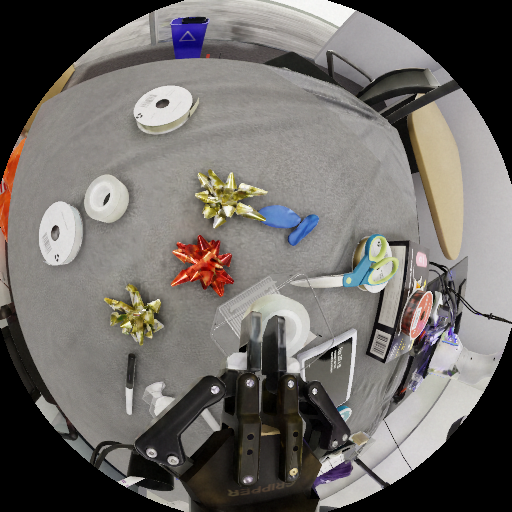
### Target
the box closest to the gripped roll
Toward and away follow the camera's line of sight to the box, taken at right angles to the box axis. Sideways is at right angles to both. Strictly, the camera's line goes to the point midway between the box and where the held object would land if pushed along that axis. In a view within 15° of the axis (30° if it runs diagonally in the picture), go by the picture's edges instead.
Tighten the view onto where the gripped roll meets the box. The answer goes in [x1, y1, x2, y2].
[70, 120, 380, 430]
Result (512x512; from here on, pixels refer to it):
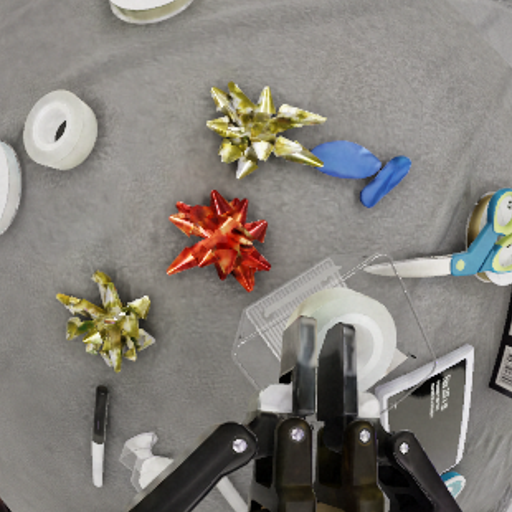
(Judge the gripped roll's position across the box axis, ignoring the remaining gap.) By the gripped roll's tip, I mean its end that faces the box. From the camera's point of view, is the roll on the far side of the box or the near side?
The near side
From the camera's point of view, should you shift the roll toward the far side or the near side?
The far side
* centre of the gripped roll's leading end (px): (333, 337)
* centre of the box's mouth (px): (352, 366)
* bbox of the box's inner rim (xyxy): [231, 251, 438, 454]
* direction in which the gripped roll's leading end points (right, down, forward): [-0.29, 0.02, 0.96]
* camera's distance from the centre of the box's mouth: 17.6 cm
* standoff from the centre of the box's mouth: 2.5 mm
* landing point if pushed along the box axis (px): (331, 335)
